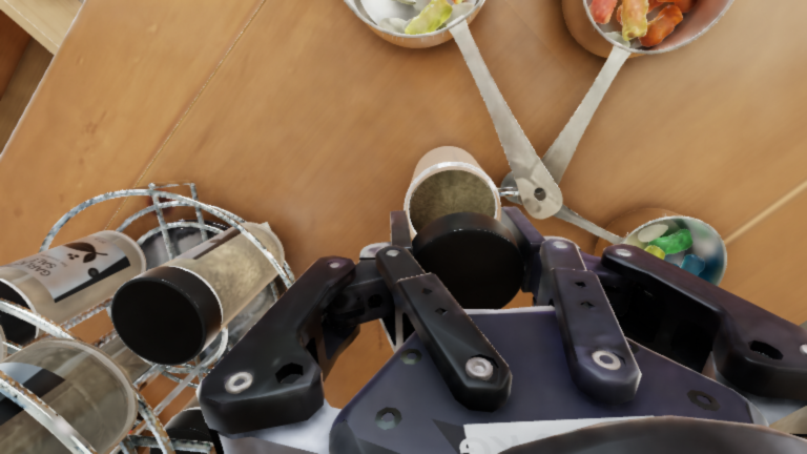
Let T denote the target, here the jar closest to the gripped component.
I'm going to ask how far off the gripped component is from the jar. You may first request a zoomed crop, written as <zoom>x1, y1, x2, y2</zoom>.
<zoom>320, 100, 580, 360</zoom>
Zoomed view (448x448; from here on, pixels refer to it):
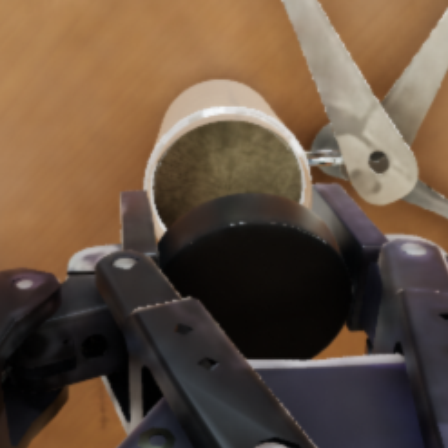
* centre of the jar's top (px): (227, 191)
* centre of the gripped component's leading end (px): (243, 274)
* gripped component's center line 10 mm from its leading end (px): (249, 300)
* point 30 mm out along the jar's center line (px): (233, 227)
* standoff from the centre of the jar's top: 18.4 mm
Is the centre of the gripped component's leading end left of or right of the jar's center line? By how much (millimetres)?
right, 0.5 mm
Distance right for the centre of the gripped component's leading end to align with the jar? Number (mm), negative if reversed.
-0.5
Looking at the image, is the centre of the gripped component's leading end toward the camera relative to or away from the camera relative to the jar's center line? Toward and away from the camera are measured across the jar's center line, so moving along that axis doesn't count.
away
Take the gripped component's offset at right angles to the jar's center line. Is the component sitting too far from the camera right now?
Yes
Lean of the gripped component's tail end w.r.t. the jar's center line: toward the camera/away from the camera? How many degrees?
away, 15 deg
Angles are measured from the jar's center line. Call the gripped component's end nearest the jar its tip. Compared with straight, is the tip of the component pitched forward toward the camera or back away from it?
The tip is pitched forward toward the camera.
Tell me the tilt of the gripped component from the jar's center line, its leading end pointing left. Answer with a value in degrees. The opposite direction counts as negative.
1
